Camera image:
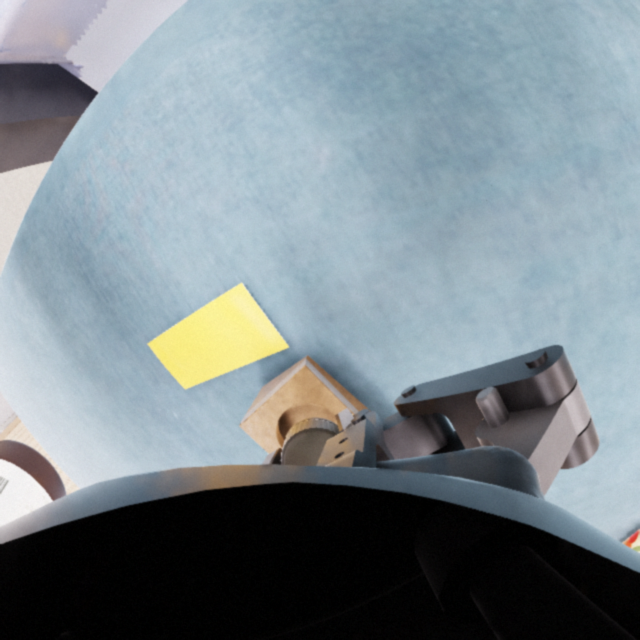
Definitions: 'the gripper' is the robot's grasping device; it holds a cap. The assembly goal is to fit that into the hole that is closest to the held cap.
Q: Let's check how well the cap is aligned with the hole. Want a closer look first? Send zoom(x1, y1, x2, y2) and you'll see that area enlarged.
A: zoom(230, 370, 380, 520)
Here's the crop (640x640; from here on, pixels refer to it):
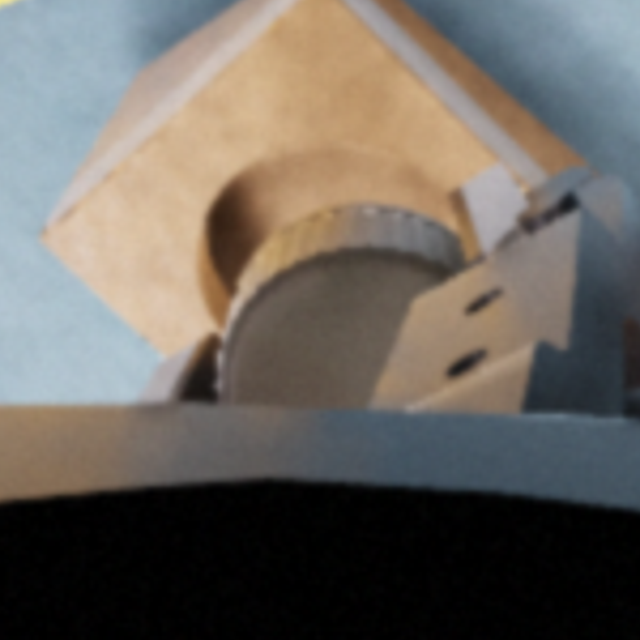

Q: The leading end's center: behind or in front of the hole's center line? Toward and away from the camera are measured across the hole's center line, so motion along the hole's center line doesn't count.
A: In front

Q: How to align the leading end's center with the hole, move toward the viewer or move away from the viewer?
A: Away

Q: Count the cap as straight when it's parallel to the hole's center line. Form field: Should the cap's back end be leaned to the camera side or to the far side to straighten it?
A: The back end should be leaned 9° to the far side.

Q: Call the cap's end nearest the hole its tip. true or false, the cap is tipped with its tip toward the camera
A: false
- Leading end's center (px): (371, 336)
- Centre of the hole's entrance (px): (337, 271)
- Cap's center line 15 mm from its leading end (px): (373, 381)
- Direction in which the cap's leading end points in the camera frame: [-0.02, 0.09, 1.00]
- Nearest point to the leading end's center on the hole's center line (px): (334, 370)
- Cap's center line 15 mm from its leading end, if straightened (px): (373, 403)
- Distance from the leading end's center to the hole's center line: 6 mm
